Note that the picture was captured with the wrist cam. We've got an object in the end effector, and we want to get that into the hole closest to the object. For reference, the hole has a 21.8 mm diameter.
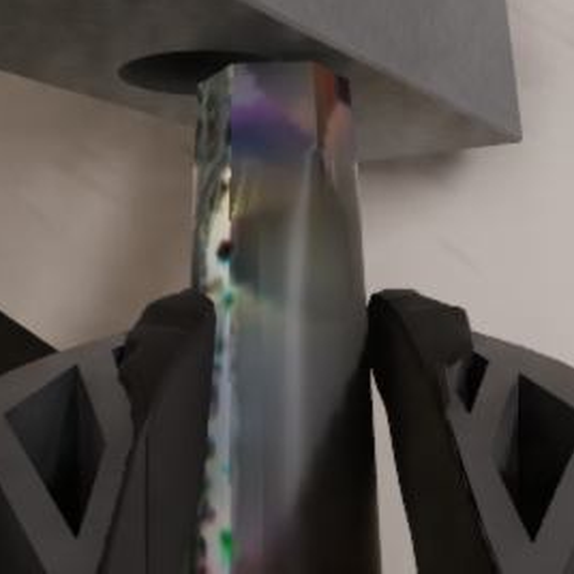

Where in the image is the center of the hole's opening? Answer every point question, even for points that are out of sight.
(206, 74)
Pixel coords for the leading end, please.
(273, 82)
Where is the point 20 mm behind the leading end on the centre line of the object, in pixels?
(277, 257)
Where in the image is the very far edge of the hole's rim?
(208, 95)
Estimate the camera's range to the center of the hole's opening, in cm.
12.3 cm
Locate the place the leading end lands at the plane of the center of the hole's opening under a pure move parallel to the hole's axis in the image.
(273, 67)
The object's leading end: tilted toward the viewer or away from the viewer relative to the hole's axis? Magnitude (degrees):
Away, 1.9 degrees
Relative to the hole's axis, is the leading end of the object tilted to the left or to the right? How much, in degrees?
Left, 0.6 degrees
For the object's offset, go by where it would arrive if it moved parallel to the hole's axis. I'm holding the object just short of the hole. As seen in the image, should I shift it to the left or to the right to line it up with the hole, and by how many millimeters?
To the left, 8.3 mm
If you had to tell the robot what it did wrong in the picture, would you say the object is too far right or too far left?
I'd say it's too far right.
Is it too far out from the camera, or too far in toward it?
Too far in toward the camera, 3.1 mm.
